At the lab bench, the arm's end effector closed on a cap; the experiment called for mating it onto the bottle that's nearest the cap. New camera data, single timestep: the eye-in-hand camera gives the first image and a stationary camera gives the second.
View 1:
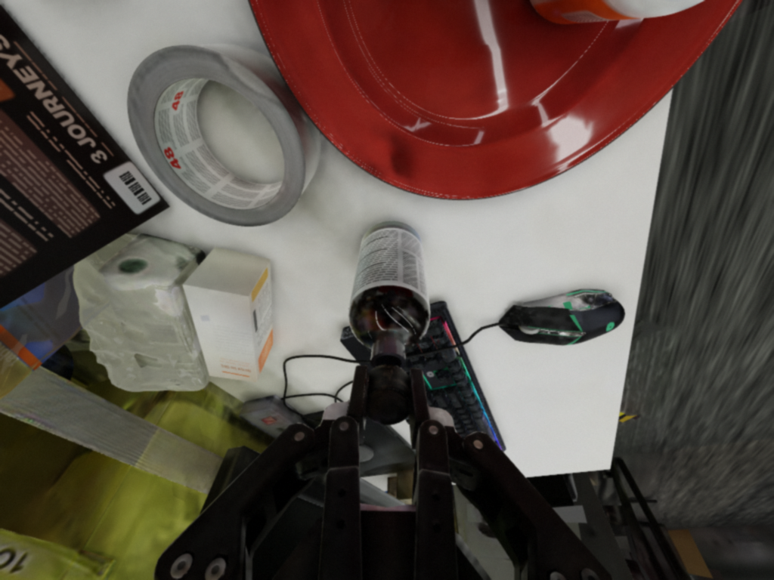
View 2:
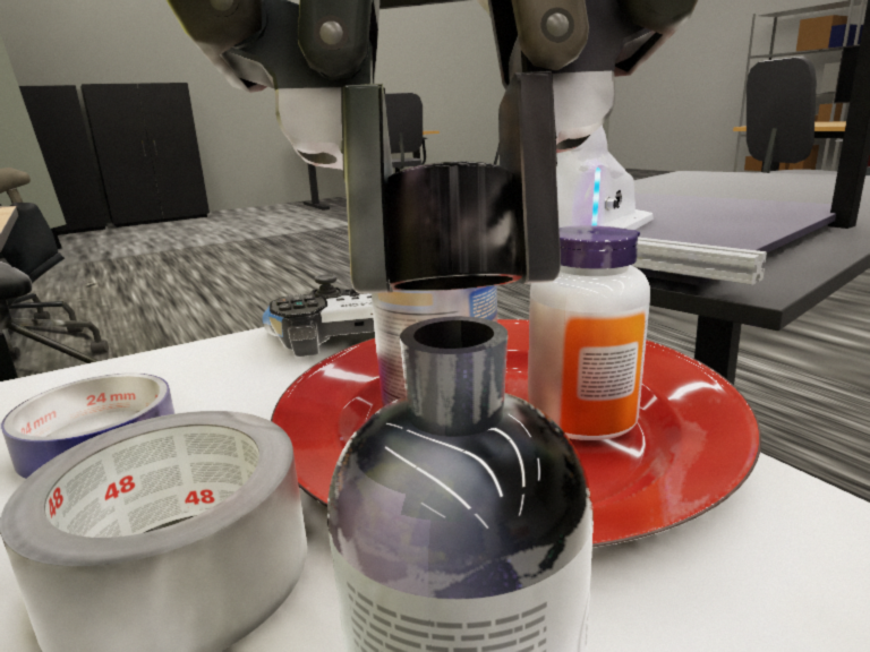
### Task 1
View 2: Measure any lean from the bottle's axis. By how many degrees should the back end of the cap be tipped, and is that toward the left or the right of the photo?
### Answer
2°, toward the right.

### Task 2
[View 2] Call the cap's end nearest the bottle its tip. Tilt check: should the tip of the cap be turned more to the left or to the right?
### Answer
left

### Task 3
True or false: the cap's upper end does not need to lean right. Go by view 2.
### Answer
false

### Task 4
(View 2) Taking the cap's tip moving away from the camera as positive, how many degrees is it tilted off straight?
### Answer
-21°

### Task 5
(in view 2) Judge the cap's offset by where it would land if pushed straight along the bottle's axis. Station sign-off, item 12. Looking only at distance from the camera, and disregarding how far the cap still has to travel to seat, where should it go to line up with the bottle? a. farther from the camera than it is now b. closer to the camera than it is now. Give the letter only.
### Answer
a

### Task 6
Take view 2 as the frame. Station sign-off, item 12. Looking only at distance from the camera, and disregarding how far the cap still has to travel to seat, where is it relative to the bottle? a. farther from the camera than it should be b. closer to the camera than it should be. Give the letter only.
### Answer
b

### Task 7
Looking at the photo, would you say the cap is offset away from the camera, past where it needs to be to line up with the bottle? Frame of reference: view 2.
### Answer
No
